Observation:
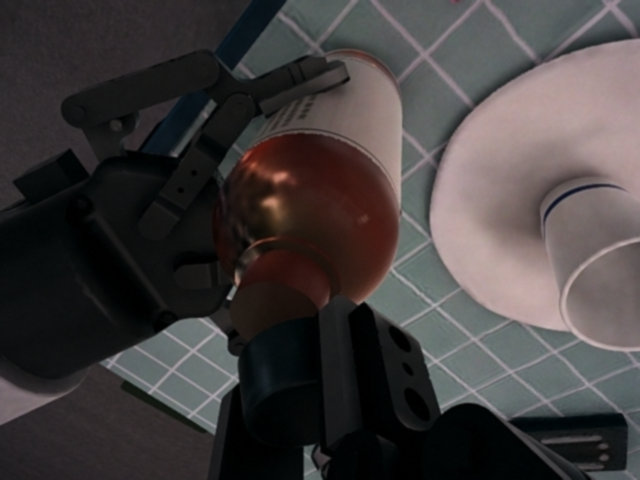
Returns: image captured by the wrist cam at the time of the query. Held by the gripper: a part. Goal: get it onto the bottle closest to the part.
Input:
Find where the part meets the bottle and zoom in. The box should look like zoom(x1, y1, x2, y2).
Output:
zoom(200, 230, 430, 460)
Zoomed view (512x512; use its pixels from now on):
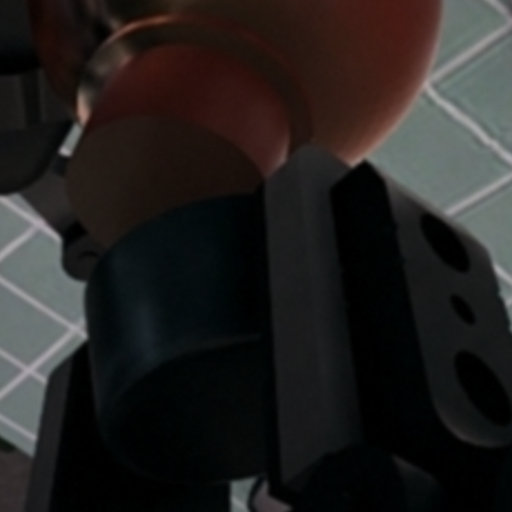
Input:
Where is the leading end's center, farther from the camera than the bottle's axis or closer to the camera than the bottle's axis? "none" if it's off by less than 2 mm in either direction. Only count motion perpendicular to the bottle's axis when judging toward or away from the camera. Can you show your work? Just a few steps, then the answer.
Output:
Leading end at (220, 281), bottle at (168, 199)
Gap along the axis ≈ 7.6 mm
Pushed straight on, it lands at (232, 234)
Its miss has a component of 15.0 px farther from the camera
Scale that way ≈ 6.03 px/mm
Offset = 15.0 / 6.03 = 2.5 mm
Final answer: Farther
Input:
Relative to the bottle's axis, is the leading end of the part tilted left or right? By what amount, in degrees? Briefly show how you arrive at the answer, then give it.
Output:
Leading end at (220, 281)
10 mm back along its center line: (237, 360)
If it were straight, that would be at (202, 353)
The difference has a component of 36.1 px right
At about 9.48 px/mm, that's 36.1 / 9.48 = 3.8 mm
Its back end leans asin(3.8 / 10) = 22° that way, so its leading end points left
Final answer: 22° left
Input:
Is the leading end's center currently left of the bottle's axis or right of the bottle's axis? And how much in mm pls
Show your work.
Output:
Leading end at (220, 281), bottle at (168, 199)
Gap along the axis ≈ 7.6 mm
Pushed straight on, it lands at (232, 234)
Its miss has a component of 71.6 px right
Scale that way ≈ 8.46 px/mm
Offset = 71.6 / 8.46 = 8.5 mm
Final answer: 8.5 mm right
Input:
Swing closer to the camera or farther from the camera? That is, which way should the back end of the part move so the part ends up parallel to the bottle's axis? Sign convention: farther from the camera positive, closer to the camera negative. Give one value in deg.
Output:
-3
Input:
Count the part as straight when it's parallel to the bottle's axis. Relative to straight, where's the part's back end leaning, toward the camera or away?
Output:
It's leaning away from the camera.
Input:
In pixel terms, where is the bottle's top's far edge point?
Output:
(149, 270)
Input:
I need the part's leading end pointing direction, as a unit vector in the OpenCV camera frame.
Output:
[-0.21, -0.64, 0.74]
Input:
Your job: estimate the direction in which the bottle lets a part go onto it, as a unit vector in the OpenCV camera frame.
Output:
[0.15, -0.54, 0.82]
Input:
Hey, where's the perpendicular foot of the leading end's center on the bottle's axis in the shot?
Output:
(152, 246)
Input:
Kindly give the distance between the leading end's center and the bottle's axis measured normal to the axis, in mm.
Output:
8.8
